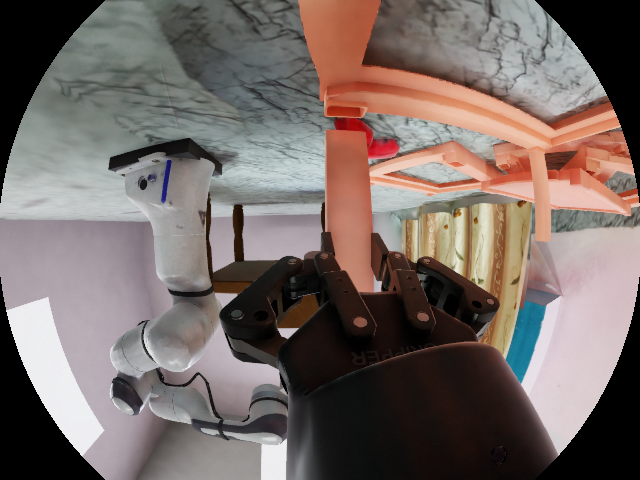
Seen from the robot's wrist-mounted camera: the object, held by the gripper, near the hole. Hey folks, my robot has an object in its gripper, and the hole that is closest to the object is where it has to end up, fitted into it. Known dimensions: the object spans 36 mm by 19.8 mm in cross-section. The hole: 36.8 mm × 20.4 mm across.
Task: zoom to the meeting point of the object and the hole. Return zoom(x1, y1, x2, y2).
zoom(220, 60, 450, 290)
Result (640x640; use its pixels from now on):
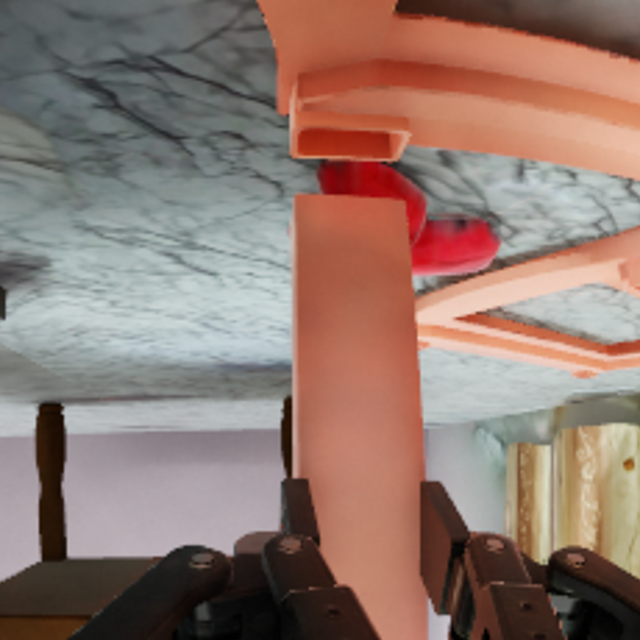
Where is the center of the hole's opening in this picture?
[349, 144]
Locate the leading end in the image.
[346, 212]
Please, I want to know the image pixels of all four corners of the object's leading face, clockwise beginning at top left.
[293, 193], [407, 200], [394, 231], [290, 225]
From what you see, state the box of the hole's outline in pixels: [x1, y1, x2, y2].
[296, 128, 402, 158]
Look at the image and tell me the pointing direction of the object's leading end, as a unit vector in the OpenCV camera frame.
[0.00, -0.99, 0.12]
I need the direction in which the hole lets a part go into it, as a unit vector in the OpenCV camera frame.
[-0.02, -1.00, -0.05]
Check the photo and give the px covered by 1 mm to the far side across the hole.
1.3
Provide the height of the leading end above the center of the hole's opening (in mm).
31
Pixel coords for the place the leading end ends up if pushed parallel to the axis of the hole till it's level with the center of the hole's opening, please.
[342, 134]
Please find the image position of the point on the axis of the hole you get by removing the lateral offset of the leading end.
[353, 220]
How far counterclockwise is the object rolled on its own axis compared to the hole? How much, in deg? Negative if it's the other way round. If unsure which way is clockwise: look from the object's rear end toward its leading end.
-0.7
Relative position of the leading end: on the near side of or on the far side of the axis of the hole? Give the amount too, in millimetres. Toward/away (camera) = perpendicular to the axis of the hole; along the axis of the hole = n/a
7 mm to the near side
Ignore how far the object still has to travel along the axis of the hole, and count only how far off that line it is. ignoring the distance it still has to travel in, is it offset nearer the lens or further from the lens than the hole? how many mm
nearer the lens, 7 mm
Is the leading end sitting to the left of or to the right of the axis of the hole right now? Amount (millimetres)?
2 mm left
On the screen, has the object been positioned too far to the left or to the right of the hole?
It has been positioned too far to the left.
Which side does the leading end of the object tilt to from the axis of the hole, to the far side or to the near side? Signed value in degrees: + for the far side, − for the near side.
9.6
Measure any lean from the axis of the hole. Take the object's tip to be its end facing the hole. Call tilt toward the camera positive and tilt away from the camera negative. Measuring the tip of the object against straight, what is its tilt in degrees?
-9.6°
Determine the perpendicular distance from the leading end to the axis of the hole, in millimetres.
8
